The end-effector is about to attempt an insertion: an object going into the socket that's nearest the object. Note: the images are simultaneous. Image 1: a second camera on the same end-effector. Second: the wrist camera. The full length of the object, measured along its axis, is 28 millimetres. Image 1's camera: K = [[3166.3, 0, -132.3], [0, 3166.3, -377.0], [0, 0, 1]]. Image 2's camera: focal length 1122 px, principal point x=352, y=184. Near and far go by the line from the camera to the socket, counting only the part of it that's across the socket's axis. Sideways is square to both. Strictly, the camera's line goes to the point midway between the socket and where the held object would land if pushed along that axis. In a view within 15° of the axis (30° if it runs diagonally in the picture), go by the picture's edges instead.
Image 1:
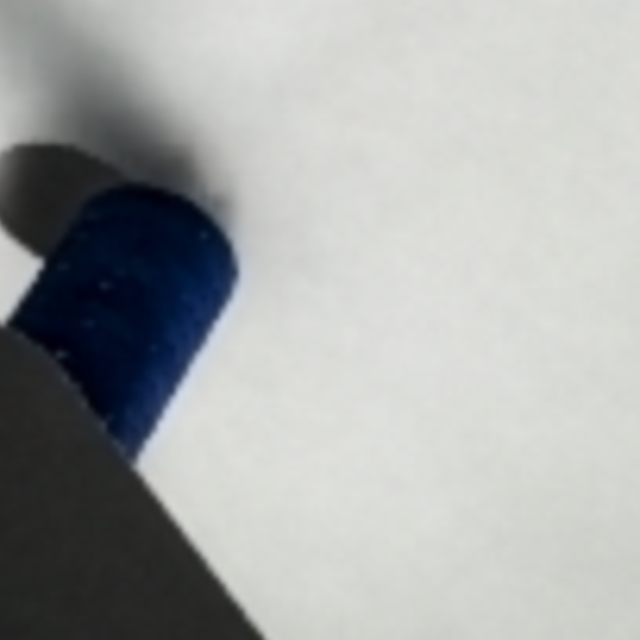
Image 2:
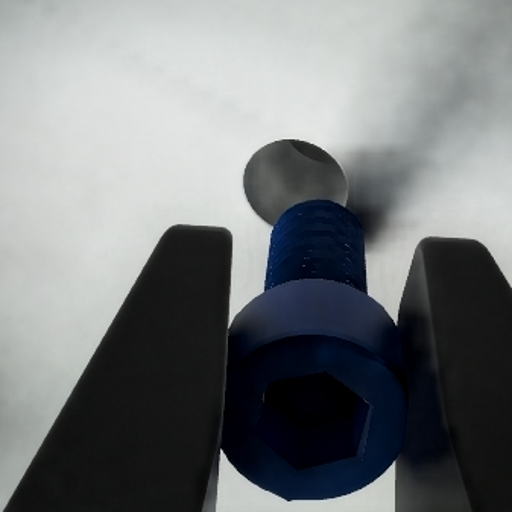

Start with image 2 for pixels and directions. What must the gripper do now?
Tilt the object's rear end 8° left and 10° farther from the camera, pivoting on its leading end. Move the object 3.6 mm left and 3.2 mm closer to the camera. Then slide it straight in.
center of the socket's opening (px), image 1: x=70, y=212
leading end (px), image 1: x=156, y=251
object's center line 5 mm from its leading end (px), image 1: x=118, y=313
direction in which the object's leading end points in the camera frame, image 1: [0.43, -0.41, 0.81]
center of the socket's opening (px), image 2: x=295, y=188
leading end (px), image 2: x=317, y=239
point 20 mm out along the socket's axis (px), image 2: x=232, y=318
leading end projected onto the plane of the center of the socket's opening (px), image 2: x=320, y=232
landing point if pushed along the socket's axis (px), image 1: x=164, y=232
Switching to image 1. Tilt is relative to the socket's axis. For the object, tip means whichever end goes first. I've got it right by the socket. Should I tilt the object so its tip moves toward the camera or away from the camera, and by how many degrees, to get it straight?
Tip toward the camera, 12°
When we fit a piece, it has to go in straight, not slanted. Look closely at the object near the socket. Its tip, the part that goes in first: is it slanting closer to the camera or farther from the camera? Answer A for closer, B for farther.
B
